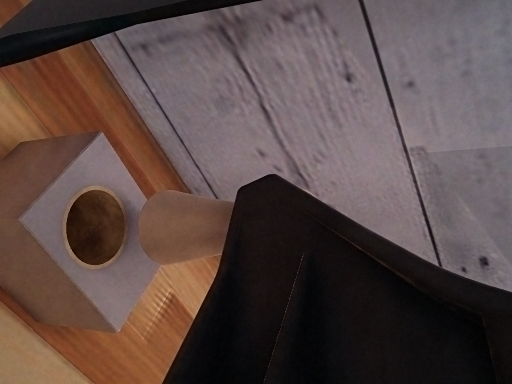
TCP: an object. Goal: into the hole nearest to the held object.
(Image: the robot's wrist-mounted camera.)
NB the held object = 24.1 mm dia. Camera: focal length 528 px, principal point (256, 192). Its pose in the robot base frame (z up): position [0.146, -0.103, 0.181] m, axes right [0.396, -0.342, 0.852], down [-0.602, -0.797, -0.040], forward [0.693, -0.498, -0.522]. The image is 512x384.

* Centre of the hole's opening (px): (97, 227)
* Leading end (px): (167, 227)
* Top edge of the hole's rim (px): (97, 189)
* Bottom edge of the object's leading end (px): (167, 265)
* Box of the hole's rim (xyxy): [66, 189, 124, 265]
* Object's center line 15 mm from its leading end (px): (199, 227)
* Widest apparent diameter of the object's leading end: 75 px
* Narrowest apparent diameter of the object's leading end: 59 px
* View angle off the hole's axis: 42°
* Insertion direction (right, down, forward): [-0.85, 0.04, 0.52]
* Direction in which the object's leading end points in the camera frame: [-0.75, 0.05, 0.66]
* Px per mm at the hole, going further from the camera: 2.4
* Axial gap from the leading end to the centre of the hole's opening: 0.0232 m
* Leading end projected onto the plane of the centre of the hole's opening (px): (116, 227)
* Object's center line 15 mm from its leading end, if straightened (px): (205, 227)

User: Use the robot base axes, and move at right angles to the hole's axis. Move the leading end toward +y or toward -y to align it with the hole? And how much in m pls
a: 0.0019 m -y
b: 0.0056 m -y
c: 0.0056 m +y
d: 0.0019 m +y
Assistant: c

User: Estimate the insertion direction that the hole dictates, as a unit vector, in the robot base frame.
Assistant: [0.00, 0.00, -1.00]

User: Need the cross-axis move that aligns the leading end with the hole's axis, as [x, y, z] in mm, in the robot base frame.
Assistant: [-6.3, 5.6, 0.0]

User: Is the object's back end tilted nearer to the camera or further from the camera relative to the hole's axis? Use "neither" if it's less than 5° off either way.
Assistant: Nearer

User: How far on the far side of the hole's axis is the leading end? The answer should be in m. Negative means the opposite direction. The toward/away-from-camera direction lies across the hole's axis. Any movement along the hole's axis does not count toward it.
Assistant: +0.0084

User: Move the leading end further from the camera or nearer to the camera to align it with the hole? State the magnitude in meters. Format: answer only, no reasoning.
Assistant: Nearer, 0.0084 m

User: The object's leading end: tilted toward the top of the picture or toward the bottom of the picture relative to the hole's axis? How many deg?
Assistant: 0°
